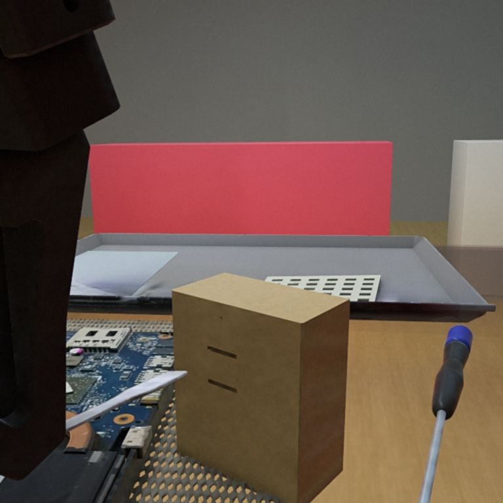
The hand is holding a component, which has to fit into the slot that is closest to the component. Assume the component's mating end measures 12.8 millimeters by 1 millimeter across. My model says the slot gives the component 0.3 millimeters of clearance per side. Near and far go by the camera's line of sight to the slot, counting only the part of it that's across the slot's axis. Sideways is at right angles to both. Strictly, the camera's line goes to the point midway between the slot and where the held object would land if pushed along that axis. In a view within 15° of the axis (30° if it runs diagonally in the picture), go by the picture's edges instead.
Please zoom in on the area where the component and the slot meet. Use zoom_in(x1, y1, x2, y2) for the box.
zoom_in(80, 290, 290, 500)
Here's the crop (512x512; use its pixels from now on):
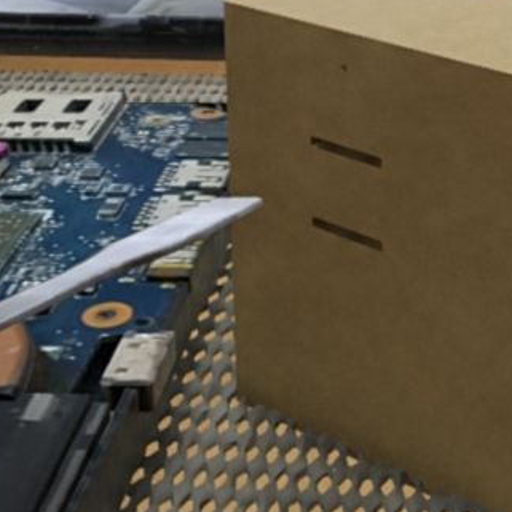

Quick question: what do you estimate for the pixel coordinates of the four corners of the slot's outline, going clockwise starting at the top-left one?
(310, 135), (381, 158), (382, 169), (310, 145)

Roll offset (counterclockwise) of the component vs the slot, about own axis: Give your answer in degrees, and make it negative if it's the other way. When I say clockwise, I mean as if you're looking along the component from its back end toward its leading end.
18

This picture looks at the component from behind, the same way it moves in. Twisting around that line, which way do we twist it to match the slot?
Clockwise.

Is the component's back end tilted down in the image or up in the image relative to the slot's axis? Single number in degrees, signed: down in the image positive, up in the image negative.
0

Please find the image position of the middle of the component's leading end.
(244, 199)

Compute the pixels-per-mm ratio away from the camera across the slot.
4.9

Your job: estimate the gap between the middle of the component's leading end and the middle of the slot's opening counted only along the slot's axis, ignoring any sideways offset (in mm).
20

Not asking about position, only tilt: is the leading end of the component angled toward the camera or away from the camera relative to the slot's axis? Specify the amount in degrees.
0°

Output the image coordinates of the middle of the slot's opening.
(345, 151)

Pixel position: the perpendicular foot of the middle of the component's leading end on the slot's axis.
(247, 199)

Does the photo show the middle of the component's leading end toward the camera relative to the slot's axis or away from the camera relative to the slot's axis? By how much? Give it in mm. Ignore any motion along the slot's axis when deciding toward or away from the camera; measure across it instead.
1 mm away

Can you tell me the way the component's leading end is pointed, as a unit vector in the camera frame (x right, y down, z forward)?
[0.61, -0.17, 0.78]

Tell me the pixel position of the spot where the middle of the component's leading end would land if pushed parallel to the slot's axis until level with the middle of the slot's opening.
(342, 151)

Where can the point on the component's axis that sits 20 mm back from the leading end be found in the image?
(127, 255)
